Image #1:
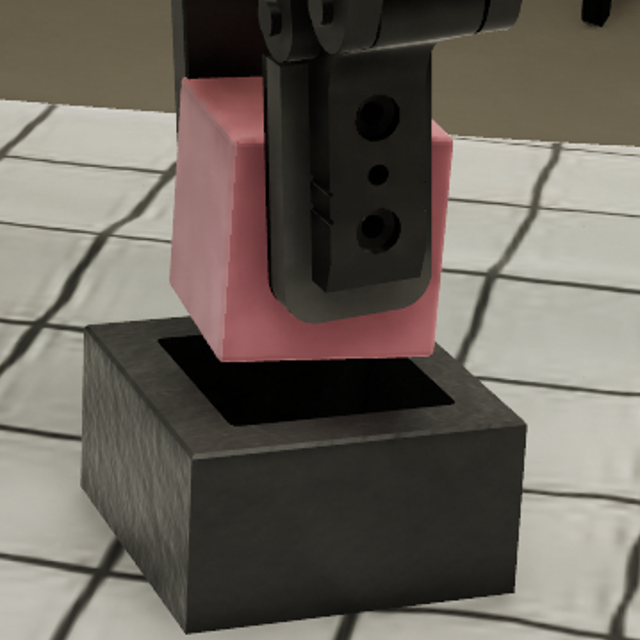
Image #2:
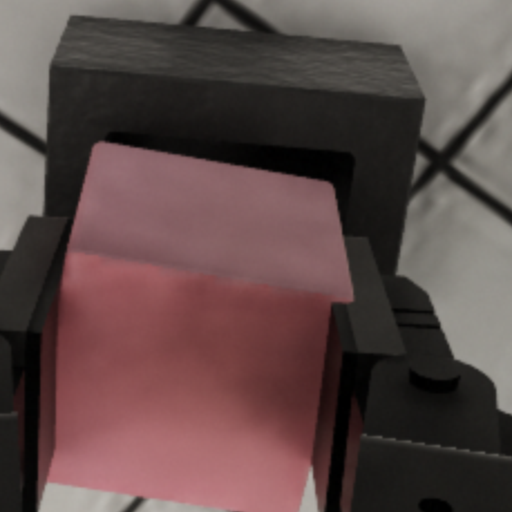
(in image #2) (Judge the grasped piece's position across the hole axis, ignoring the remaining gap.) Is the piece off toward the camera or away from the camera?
toward the camera
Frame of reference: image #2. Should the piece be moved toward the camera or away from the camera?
away from the camera
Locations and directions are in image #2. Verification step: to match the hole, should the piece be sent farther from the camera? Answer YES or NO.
YES
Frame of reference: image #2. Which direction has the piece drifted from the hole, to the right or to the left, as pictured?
It has drifted to the left.
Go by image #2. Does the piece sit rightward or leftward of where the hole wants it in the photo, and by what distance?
Leftward, 4 mm
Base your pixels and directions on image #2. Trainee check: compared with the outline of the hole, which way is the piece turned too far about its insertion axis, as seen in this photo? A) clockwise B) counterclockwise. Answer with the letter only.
A
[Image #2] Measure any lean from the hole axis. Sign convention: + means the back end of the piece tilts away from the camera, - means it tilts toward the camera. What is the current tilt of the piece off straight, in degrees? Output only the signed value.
+1.7
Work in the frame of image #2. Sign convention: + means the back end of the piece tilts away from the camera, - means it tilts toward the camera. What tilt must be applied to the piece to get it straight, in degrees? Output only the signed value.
-1.7
